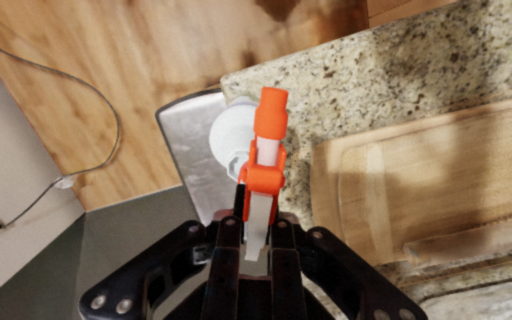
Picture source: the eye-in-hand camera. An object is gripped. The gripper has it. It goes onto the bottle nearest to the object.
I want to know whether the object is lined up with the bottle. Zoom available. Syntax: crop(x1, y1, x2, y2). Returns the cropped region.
crop(210, 130, 330, 250)
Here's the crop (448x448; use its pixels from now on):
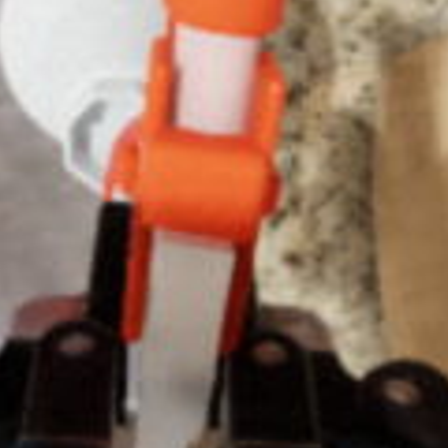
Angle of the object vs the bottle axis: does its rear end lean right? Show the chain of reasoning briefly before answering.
Leading end at x=179, y=170
50 mm back along its center line: x=175, y=286
If it were straight, that would be at x=186, y=286
The difference has a component of 10.5 px left
At about 5.59 px/mm, that's 10.5 / 5.59 = 1.9 mm
Its rear end leans asin(1.9 / 50) = 2° that way, so its leading end points right
=> no
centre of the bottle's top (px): x=118, y=144
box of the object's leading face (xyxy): [107, 103, 251, 233]
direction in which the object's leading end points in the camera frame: [0.02, -0.36, 0.93]
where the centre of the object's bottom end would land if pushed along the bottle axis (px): x=178, y=156
